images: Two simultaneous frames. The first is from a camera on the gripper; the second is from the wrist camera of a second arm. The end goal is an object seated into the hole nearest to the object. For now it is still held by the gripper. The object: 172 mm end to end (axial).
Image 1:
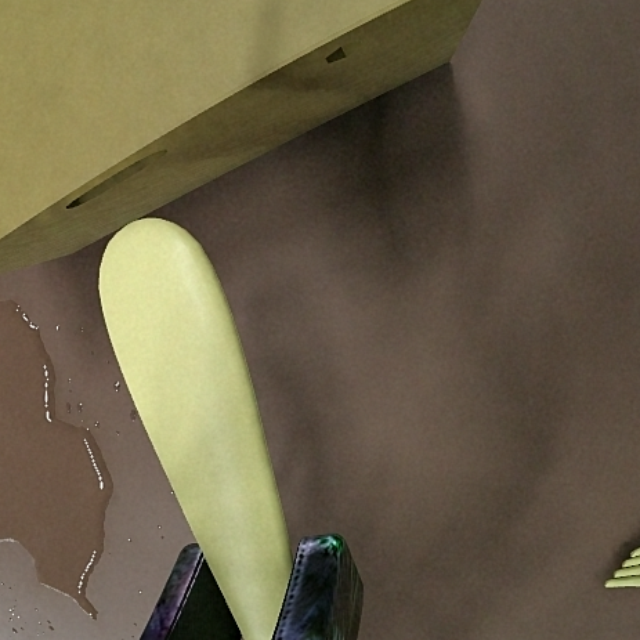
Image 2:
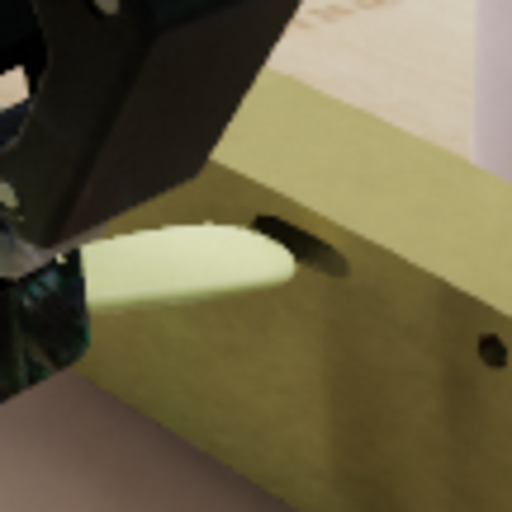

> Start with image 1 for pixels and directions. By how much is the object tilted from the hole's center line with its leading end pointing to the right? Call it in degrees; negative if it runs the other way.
5
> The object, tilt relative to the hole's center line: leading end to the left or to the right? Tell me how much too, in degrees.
right, 5°
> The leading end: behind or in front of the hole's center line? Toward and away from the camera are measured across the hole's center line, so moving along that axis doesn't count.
in front
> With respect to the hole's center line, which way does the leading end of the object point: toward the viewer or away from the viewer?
away
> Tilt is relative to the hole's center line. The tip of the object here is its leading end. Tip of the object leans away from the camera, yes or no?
Yes
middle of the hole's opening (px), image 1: [113, 181]
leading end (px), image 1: [132, 223]
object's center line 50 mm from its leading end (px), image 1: [225, 500]
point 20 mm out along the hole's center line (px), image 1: [158, 284]
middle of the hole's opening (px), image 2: [300, 245]
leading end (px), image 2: [275, 249]
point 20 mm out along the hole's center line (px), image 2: [223, 273]
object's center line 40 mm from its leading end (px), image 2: [115, 275]
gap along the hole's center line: 9 mm
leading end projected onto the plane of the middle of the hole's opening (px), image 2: [308, 238]
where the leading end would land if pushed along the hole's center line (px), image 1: [112, 177]
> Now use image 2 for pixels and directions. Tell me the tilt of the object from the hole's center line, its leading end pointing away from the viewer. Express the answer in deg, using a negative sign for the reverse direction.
6
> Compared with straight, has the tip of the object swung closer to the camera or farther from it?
farther
